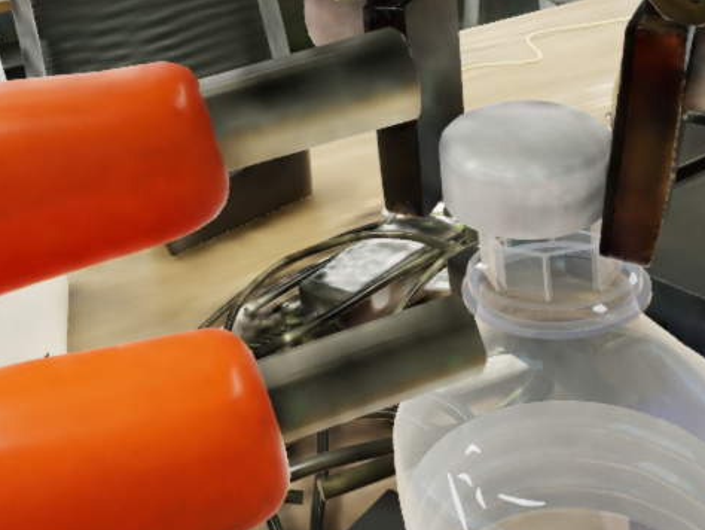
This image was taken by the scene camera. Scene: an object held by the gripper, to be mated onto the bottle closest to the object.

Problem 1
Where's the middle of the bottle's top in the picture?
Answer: (547, 225)
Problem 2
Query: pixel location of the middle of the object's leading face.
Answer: (524, 193)
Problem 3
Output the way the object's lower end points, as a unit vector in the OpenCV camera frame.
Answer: [0.14, 0.87, 0.48]
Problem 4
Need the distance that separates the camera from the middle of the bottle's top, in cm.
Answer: 14.4 cm
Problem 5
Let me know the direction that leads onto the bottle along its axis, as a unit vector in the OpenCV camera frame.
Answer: [0.19, 0.92, 0.34]
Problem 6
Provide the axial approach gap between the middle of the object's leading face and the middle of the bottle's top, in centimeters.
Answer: 0.48 cm
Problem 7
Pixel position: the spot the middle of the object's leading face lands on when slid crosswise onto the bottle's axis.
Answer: (545, 198)
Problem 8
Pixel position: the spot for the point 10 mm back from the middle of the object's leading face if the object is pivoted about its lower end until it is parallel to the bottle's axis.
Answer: (519, 136)
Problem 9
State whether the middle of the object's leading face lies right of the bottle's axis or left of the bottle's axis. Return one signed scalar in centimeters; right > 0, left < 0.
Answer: -0.30
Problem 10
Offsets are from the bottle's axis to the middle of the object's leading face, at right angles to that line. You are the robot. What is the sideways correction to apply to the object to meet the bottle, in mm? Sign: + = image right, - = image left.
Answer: +3.0 mm
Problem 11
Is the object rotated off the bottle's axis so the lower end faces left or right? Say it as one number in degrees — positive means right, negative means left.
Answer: -5
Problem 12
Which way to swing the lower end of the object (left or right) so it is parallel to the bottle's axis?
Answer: Right
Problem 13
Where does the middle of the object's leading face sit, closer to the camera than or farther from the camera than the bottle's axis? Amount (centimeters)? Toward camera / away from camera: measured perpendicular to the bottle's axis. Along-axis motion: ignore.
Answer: Farther, 0.27 cm
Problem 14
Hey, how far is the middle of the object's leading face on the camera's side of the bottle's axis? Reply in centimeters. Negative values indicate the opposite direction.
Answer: -0.27
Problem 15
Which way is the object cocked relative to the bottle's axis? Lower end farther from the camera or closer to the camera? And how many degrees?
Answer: Farther, 7°
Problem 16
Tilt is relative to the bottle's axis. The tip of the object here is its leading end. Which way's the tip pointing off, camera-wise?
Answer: Away from the camera.
